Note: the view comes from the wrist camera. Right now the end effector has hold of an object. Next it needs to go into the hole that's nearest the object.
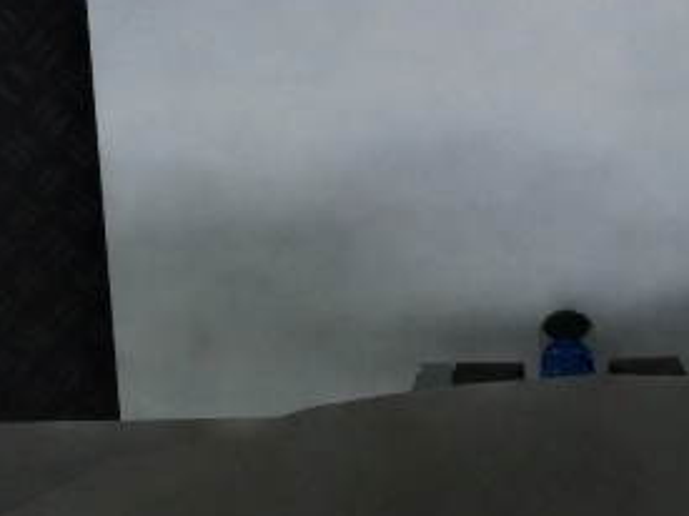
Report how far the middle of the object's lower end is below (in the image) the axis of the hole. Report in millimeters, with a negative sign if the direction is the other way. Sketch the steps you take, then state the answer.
Leading end at [567, 361], hole at [566, 337]
Gap along the axis ≈ 7.8 mm
Pushed straight in, it lands at [566, 348]
Its miss has a component of 11.2 px toward the bottom of the picture
Scale that way ≈ 6.01 px/mm
Offset = 11.2 / 6.01 = 1.9 mm
=> 1.9
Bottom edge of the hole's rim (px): [565, 364]
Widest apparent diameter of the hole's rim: 56 px
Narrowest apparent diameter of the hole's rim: 53 px
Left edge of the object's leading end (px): [540, 360]
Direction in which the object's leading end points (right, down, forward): [0.11, -0.43, 0.90]
